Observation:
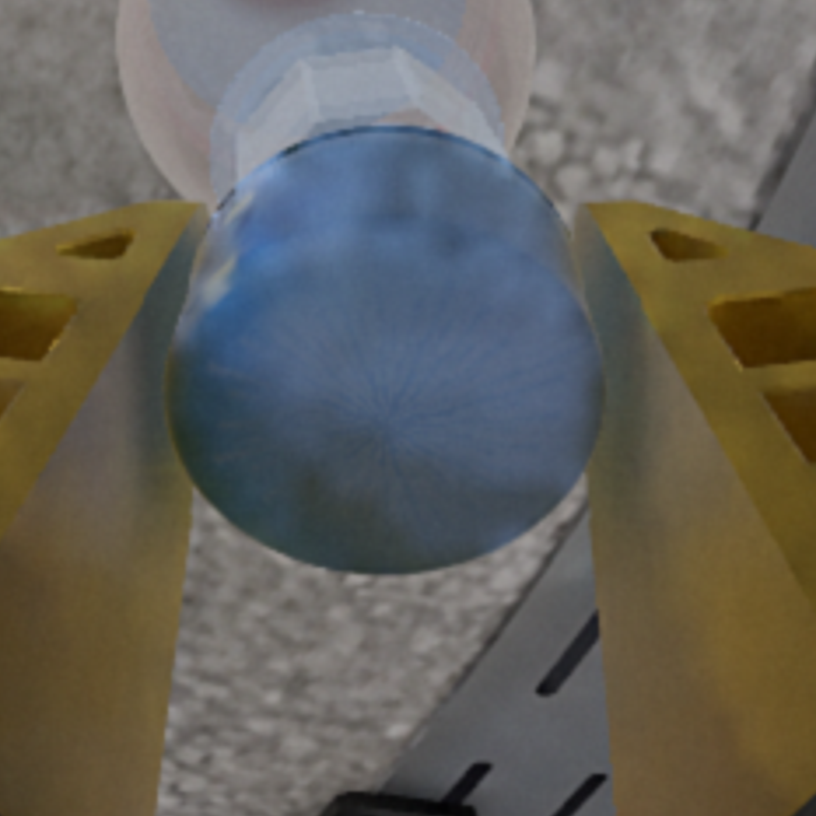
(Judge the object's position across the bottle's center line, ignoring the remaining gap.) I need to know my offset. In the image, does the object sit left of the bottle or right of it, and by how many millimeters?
Left of it, 1.1 mm
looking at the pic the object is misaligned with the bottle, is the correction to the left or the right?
to the right
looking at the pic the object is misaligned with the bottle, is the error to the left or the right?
to the left
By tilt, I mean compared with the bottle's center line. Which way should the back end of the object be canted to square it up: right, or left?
It should be canted right.
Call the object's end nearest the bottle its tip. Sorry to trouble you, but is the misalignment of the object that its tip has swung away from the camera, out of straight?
Yes
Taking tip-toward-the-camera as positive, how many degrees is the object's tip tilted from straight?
-3 degrees
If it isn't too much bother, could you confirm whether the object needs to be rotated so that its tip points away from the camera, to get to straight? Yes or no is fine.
No
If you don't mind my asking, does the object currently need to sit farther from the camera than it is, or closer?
closer
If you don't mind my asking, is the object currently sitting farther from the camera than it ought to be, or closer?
farther
